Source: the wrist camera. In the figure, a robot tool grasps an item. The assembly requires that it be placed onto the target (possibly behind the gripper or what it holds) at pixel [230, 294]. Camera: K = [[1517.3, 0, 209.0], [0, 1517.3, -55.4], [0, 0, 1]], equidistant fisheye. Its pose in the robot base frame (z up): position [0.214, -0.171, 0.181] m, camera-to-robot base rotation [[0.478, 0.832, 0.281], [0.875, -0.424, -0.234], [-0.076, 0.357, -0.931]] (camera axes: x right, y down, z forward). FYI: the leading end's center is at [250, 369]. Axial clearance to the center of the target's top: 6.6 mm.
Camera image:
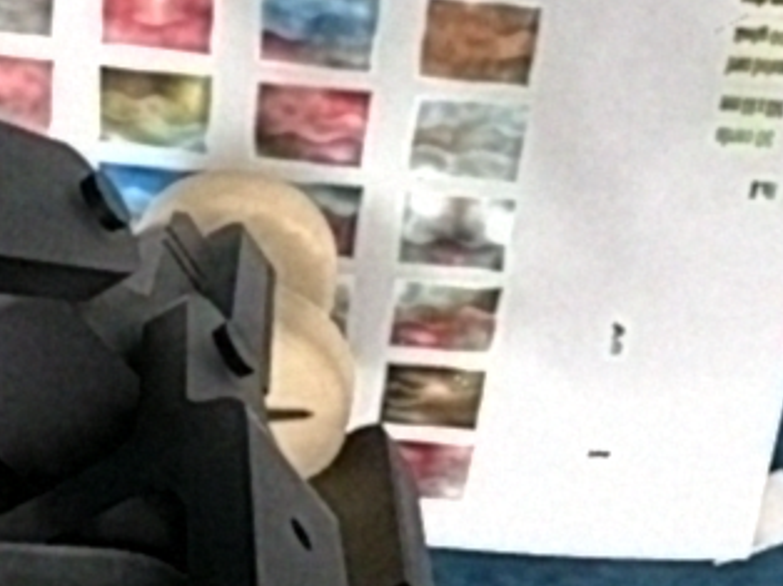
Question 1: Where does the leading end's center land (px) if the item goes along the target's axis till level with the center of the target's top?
[253, 337]
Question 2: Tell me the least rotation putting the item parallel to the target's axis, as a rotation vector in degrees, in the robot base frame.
[-3, 10, 0]
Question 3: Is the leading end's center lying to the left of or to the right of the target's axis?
Right
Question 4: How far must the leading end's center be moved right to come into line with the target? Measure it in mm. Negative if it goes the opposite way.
-3
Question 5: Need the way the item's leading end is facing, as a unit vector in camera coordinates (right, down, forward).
[0.21, -0.24, 0.95]
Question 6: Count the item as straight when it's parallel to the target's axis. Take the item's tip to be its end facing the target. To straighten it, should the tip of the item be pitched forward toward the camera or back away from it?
The tip should be pitched forward toward the camera.
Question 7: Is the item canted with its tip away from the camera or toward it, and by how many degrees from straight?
Tip away from the camera, 6.4°
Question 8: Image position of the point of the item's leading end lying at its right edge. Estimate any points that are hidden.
[356, 386]
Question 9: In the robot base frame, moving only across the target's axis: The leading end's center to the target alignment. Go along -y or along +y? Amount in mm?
0 mm
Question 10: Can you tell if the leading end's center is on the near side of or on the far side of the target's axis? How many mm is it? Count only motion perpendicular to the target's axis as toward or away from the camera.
6 mm to the far side
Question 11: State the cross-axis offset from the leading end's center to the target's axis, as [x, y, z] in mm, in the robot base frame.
[-6.9, 0.5, 0.0]
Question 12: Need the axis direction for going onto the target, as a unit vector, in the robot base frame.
[0.00, 0.00, -1.00]
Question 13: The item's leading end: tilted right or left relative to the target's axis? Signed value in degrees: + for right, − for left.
8.0
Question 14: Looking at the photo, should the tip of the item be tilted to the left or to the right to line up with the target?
To the left.
